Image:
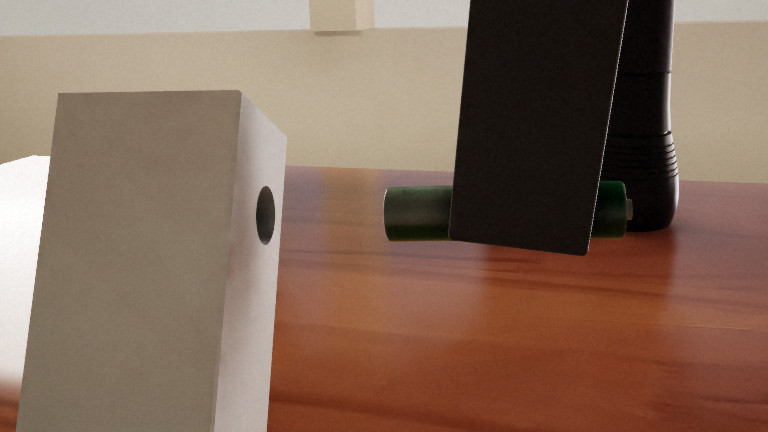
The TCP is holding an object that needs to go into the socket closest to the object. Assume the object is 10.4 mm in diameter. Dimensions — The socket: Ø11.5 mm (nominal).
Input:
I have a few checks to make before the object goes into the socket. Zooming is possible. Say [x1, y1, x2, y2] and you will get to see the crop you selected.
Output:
[150, 0, 480, 330]
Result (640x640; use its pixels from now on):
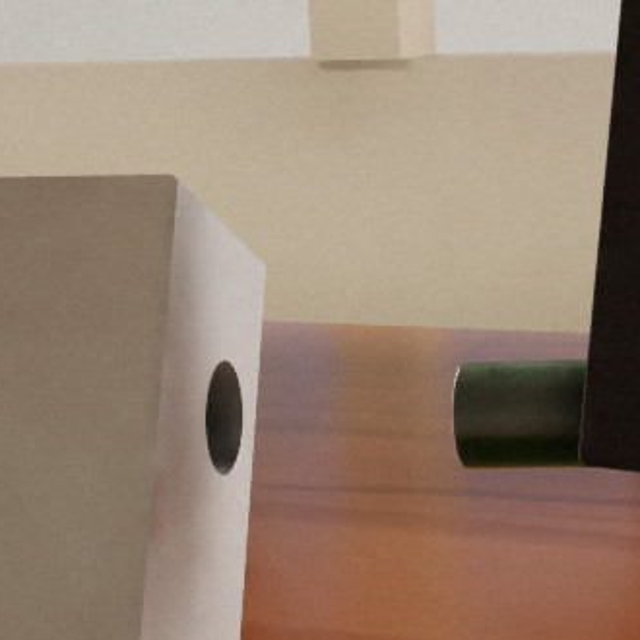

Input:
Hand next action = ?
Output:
It's lined up and straight, so push it straight in.
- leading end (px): (461, 416)
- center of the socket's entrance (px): (224, 417)
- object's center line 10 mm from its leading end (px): (562, 413)
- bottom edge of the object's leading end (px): (462, 469)
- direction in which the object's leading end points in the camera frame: [-0.98, 0.02, 0.18]
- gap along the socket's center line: 24.2 mm
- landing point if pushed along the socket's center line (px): (224, 413)
